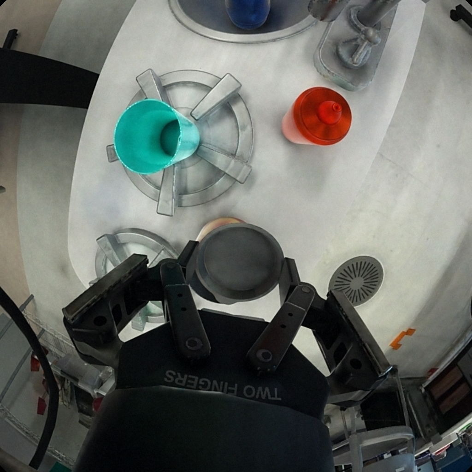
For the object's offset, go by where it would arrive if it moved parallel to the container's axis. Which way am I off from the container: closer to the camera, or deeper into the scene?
Closer to the camera.
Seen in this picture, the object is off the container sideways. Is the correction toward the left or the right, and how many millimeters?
Toward the left, 12 mm
